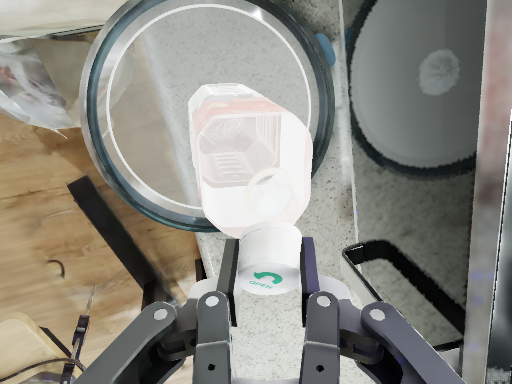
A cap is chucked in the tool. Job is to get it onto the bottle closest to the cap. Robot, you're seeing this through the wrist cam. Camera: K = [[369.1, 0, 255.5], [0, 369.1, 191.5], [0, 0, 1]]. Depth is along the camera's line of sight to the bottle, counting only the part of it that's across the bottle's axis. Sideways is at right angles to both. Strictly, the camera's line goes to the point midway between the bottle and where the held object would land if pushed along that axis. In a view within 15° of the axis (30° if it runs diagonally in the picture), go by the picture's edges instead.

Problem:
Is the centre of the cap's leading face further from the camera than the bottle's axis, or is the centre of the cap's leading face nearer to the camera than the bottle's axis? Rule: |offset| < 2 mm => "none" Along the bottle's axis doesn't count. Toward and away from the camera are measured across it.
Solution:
Further
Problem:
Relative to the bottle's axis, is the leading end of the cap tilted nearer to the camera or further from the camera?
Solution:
Nearer
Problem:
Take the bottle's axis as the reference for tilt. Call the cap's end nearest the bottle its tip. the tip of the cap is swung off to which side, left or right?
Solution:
right
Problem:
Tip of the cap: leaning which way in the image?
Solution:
Right
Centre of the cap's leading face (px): (270, 239)
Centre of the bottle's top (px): (279, 210)
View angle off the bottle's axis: 28°
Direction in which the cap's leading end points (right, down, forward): [0.03, -0.73, 0.68]
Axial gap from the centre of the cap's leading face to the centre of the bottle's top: 16.7 mm
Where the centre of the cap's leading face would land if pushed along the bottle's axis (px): (263, 224)
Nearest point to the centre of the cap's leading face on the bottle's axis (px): (287, 223)
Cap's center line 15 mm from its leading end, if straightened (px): (278, 254)
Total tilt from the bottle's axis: 29°
